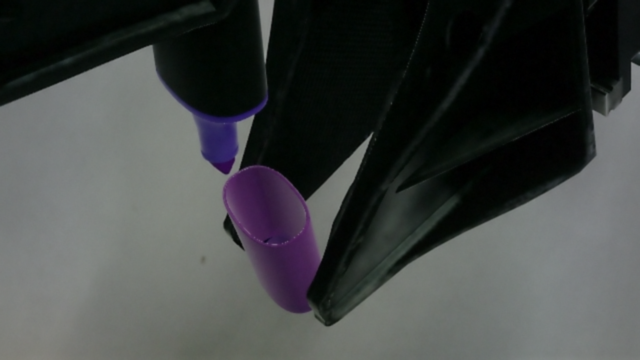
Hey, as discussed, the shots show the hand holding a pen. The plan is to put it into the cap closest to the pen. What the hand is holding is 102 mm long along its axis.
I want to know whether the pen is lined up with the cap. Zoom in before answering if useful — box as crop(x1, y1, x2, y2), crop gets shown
crop(70, 70, 360, 360)
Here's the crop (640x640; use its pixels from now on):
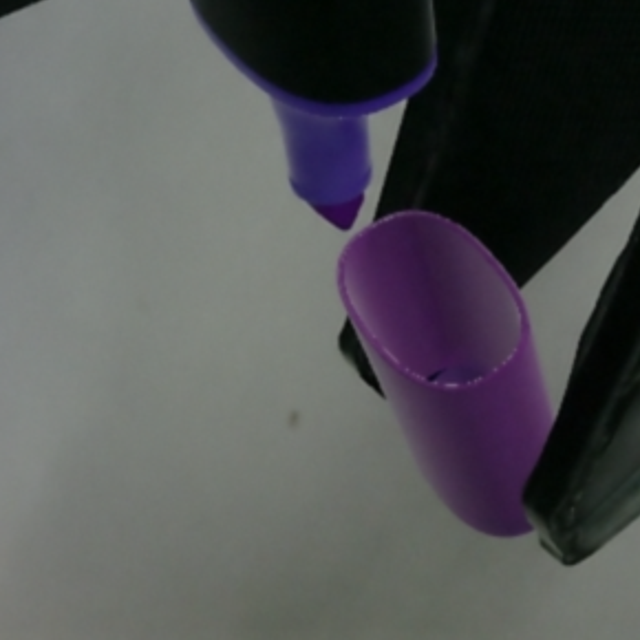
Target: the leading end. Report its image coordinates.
(336, 226)
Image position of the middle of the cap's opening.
(430, 296)
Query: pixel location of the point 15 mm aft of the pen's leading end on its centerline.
(322, 112)
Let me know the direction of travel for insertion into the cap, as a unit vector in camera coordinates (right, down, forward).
[0.18, 0.63, 0.76]
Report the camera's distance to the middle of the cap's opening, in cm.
22.0 cm
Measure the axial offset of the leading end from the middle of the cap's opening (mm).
19.9
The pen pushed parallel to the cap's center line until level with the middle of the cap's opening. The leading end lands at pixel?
(385, 347)
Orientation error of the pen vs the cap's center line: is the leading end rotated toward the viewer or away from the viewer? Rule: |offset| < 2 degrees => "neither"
neither
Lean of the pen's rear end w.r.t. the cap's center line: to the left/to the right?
right
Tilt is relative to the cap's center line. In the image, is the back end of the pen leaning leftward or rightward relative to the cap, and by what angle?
Rightward, 10°
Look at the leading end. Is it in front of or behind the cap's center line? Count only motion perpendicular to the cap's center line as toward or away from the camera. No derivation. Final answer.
in front
